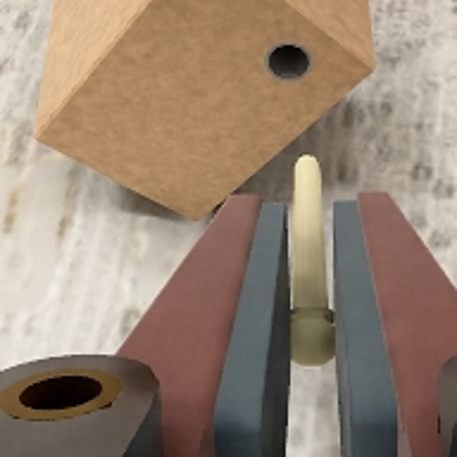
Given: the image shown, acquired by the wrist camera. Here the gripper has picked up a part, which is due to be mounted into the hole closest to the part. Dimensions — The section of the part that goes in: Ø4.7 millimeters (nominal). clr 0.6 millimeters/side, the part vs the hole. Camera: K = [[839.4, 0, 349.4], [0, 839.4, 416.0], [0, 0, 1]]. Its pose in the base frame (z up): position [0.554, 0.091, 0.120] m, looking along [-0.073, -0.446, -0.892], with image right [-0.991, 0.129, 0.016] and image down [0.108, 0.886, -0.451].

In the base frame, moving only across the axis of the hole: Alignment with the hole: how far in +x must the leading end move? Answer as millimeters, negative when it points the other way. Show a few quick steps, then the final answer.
Move right ≈ -2.0 mm, along [-1.00, 0.07, -0.01]
Move away from the camera ≈ -3.4 mm, along [0.01, 0.00, -1.00]
x: -2.0 × -1.0 + -3.4 × 0.01 = 2.0 mm
Answer: 2.0
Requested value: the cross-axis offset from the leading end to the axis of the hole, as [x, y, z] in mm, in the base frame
[2.0, -0.1, 3.4]
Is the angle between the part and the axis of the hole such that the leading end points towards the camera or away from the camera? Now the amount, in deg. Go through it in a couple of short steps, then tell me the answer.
If it were straight, the part would be seen about 46° from end-on
It's seen about 59° from end-on
Its rear end leans 59 - 46 = 13° away from the camera, so its leading end points towards the camera
Answer: Towards, 13 degrees
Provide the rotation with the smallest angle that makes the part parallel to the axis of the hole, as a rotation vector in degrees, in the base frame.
[13, -1, 1]
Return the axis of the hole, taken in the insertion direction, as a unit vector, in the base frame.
[-0.07, -1.00, 0.00]
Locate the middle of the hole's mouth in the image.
[288, 62]
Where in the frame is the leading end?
[307, 160]
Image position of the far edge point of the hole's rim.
[289, 78]
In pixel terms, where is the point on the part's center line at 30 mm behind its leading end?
[312, 365]
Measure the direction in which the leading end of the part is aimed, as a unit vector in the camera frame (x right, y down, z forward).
[-0.03, -0.97, 0.23]
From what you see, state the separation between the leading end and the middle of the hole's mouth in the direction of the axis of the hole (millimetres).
15.6 mm
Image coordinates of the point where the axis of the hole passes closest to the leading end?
[291, 142]
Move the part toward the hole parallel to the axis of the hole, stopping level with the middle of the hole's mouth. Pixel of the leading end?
[303, 80]
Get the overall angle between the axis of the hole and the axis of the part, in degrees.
13 degrees
